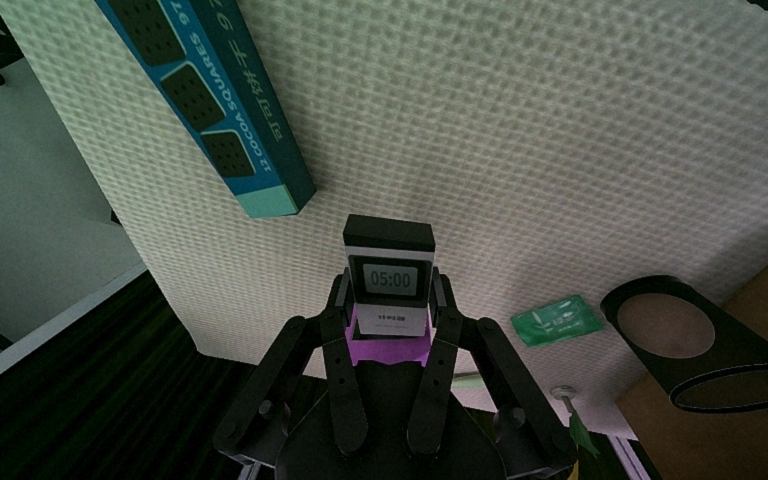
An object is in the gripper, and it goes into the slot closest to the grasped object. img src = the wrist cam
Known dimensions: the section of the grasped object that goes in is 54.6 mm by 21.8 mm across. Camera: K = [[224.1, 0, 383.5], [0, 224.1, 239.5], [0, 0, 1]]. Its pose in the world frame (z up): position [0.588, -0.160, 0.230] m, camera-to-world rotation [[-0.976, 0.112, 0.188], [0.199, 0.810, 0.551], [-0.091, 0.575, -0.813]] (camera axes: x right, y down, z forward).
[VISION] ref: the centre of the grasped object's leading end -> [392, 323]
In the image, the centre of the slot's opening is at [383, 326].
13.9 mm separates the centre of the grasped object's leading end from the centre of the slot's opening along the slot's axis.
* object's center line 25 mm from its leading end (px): [392, 305]
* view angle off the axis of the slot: 36°
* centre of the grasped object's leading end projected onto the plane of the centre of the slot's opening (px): [394, 332]

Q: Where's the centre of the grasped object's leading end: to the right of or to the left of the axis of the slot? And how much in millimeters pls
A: 8 mm right

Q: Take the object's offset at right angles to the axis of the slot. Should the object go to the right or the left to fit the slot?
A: It should go to the left.

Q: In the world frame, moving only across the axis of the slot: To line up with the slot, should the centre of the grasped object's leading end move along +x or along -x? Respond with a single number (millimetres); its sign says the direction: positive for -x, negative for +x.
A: -11

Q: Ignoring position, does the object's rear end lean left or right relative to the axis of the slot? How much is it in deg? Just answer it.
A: 11° right

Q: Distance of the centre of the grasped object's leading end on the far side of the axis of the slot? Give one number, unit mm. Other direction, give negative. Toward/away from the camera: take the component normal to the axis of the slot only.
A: -10

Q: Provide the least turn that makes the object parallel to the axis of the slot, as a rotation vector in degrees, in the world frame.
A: [1, 0, 12]

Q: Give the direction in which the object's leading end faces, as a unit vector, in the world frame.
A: [0.20, 0.98, -0.02]

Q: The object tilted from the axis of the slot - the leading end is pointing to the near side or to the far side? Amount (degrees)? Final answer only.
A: 5° to the far side
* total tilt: 12°
